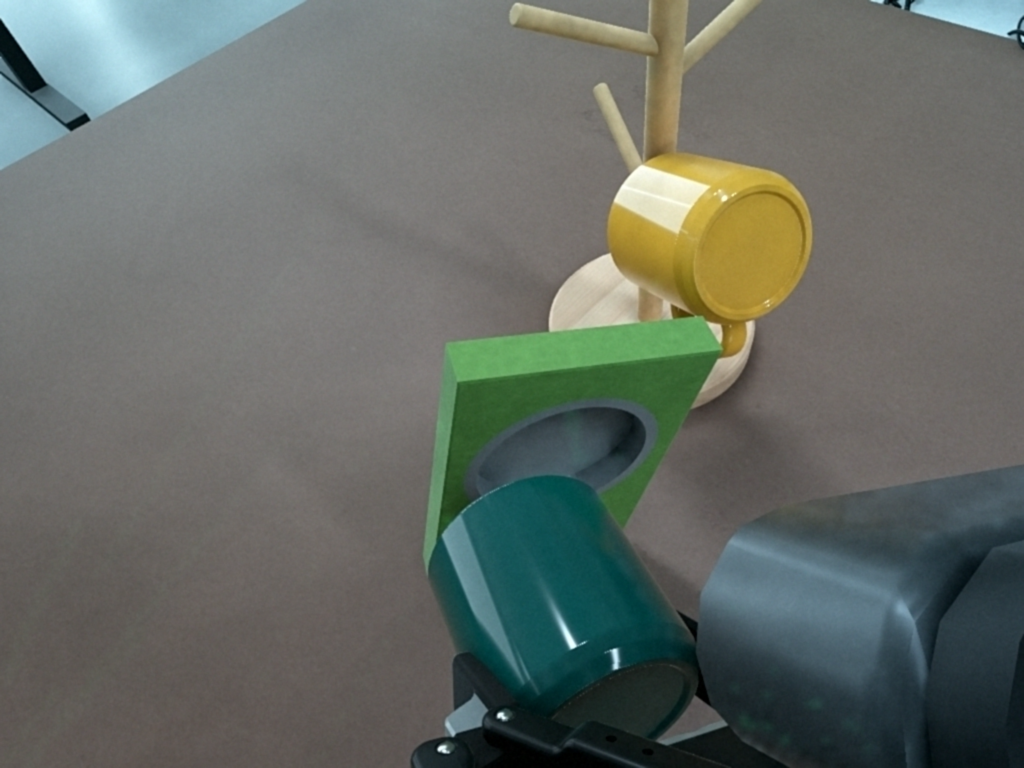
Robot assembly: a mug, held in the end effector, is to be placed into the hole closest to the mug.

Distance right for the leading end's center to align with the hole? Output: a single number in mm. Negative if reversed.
27.8
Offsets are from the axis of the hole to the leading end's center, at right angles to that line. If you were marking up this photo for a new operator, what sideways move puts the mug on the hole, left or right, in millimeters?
Right, 27.8 mm
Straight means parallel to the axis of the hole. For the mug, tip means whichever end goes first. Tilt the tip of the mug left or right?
Right
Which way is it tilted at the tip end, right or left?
left
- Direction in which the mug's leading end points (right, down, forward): [-0.37, -0.55, 0.75]
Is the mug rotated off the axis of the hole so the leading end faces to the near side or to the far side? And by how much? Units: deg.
Far side, 13 deg
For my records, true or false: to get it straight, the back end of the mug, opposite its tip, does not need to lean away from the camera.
False
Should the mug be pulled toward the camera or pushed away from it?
pushed
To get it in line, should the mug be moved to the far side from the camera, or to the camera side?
To the far side from the camera, 16.9 mm.
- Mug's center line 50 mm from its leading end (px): (577, 658)
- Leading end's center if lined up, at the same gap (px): (591, 539)
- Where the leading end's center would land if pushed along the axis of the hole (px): (493, 465)
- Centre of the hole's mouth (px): (562, 462)
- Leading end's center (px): (518, 547)
